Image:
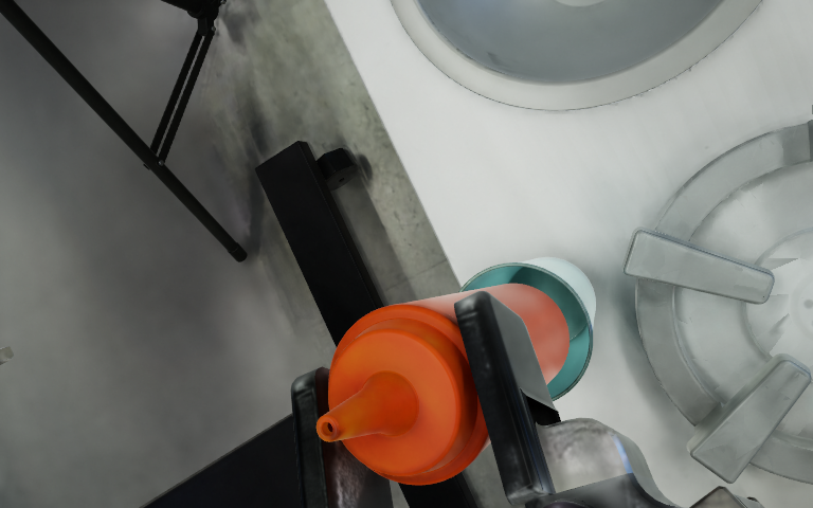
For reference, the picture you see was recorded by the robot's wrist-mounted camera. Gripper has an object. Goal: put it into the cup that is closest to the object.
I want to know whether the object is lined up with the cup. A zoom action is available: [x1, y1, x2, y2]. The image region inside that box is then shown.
[310, 158, 660, 508]
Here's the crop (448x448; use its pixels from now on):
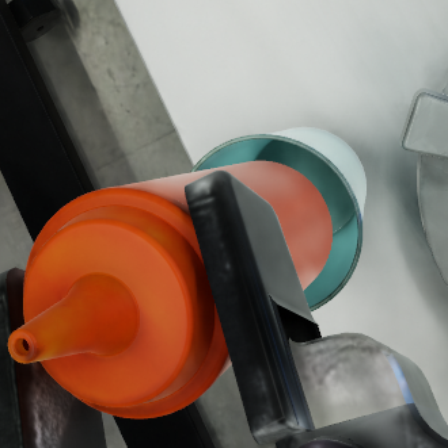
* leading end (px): (263, 228)
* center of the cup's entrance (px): (264, 227)
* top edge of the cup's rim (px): (266, 138)
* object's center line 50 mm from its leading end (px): (196, 263)
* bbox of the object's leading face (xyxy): [197, 160, 333, 297]
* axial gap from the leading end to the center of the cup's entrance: 3 mm
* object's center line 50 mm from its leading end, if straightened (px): (210, 284)
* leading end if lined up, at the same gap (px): (262, 230)
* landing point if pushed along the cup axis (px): (265, 226)

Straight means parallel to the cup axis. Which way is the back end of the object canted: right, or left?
It's canted left.

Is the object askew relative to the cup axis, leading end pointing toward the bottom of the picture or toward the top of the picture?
down
